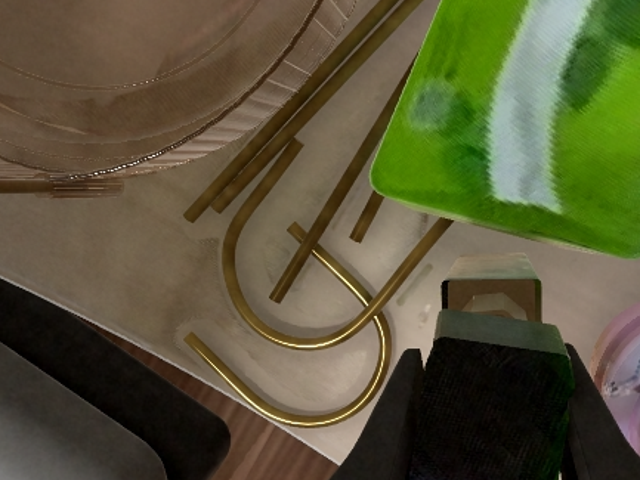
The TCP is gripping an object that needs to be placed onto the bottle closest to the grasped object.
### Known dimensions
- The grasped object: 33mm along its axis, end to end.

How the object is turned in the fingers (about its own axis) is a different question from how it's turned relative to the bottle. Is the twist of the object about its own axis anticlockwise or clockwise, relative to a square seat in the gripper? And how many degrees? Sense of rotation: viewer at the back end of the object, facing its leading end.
clockwise, 11°
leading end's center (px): [489, 383]
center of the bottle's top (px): [491, 349]
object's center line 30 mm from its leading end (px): [490, 427]
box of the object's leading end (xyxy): [419, 307, 560, 456]
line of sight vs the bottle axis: 13°
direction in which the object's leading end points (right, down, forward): [0.03, -0.15, 0.99]
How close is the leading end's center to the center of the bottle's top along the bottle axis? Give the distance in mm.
Hard to tell when looking along the axis: about 26 to 46 mm. A look from the side would settle it.
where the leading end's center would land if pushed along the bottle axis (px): [490, 348]
